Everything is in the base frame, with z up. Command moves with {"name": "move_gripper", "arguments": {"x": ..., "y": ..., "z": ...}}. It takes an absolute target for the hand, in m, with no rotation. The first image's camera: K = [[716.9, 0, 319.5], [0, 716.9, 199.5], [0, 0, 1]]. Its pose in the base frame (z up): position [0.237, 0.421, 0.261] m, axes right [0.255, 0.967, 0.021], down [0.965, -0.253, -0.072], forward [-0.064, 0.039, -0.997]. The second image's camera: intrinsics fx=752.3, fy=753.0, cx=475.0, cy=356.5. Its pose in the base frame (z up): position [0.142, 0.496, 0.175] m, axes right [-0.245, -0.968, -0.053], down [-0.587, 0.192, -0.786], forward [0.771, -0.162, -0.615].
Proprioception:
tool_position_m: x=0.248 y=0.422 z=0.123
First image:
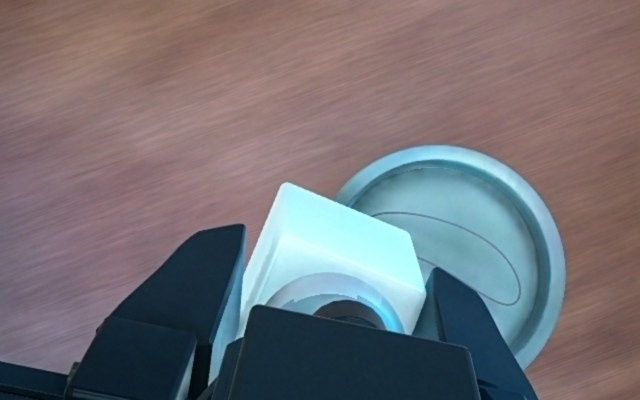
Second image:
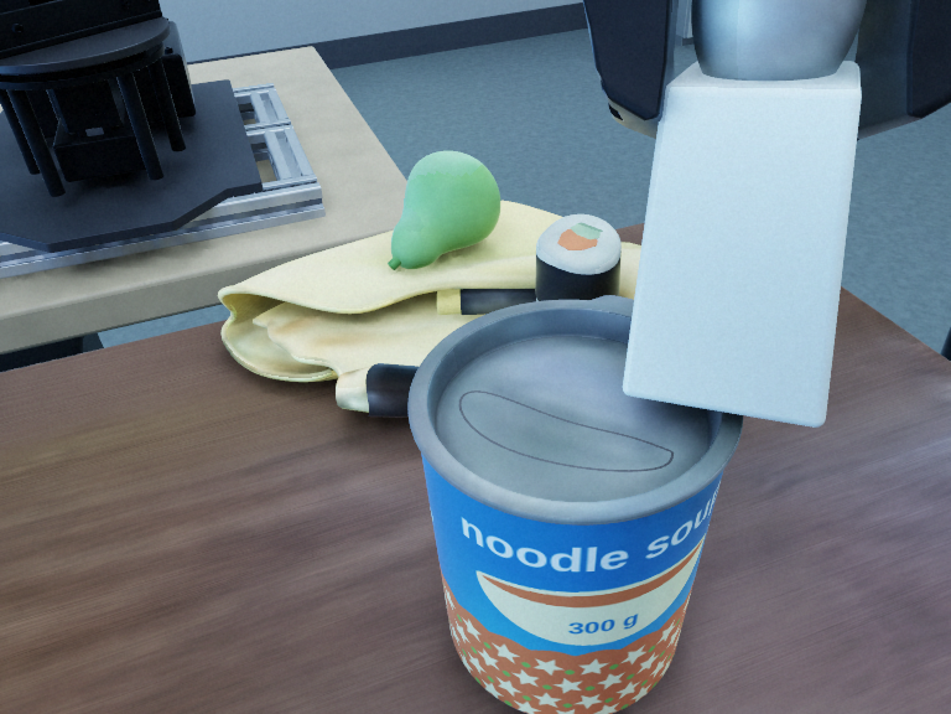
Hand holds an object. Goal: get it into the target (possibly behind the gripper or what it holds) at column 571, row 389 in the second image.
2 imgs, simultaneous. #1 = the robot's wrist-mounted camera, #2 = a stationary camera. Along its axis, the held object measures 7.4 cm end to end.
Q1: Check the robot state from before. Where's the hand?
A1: x=0.248 y=0.422 z=0.123
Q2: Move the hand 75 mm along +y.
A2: {"name": "move_gripper", "arguments": {"x": 0.248, "y": 0.497, "z": 0.123}}
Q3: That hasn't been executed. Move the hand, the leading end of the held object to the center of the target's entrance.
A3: {"name": "move_gripper", "arguments": {"x": 0.256, "y": 0.452, "z": 0.119}}
